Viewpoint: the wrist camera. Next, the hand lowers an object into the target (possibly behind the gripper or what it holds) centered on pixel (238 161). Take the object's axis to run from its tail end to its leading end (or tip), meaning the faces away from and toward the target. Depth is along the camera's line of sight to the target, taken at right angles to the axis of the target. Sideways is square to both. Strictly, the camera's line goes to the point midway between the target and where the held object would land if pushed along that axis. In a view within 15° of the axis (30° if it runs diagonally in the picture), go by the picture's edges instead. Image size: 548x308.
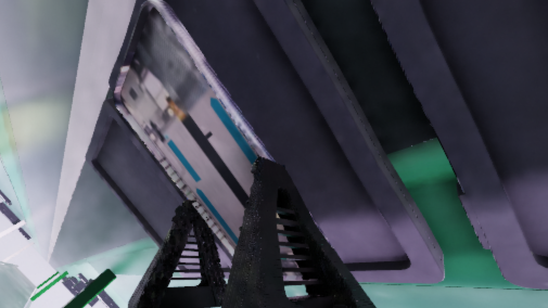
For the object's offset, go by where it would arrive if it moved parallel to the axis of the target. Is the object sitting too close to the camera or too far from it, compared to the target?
Too close
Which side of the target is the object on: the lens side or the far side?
the lens side
